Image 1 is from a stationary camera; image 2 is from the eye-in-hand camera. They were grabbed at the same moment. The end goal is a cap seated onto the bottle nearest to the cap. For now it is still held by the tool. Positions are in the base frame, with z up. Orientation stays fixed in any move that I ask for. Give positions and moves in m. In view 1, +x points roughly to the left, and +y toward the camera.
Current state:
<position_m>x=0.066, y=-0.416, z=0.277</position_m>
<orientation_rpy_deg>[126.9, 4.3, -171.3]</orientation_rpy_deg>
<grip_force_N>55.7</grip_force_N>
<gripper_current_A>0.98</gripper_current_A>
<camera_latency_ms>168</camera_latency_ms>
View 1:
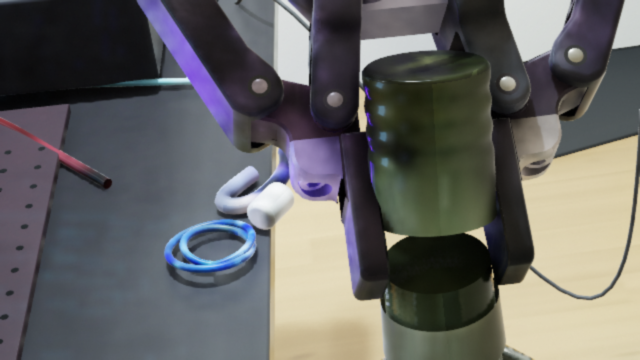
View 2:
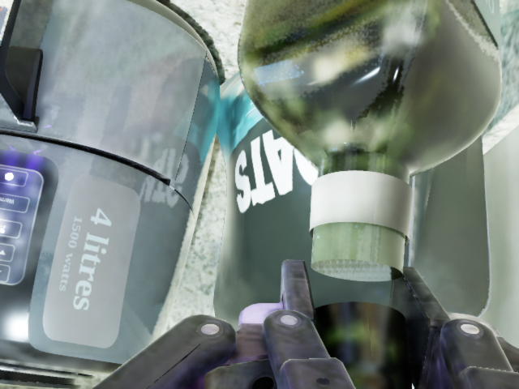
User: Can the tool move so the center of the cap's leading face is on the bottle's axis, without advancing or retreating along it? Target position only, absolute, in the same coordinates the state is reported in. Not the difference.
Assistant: x=0.067, y=-0.418, z=0.277
